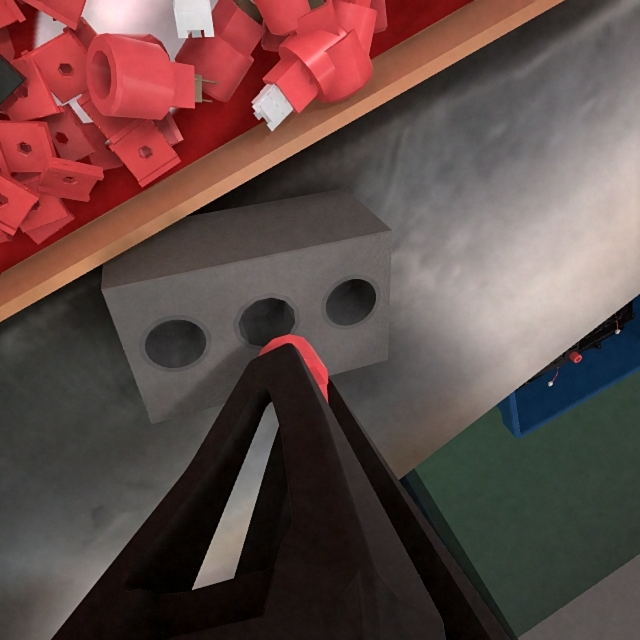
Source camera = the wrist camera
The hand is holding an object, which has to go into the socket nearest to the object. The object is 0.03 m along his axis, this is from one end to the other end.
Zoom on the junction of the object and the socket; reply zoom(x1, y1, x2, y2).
zoom(200, 250, 350, 400)
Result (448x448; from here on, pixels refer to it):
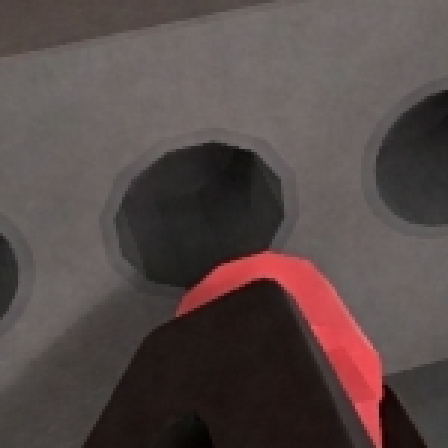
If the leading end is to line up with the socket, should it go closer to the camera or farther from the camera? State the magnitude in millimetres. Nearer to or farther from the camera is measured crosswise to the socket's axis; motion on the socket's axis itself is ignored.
4 mm closer
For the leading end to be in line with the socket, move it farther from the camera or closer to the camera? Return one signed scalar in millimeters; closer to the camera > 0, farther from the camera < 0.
4
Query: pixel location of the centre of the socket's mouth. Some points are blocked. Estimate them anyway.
[201, 217]
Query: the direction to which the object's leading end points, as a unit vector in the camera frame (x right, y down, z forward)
[-0.38, -0.48, 0.79]
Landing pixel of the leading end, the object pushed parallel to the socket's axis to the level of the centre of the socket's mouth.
[215, 244]
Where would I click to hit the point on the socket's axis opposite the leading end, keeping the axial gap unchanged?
[235, 296]
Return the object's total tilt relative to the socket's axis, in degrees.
5
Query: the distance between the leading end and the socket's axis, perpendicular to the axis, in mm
4
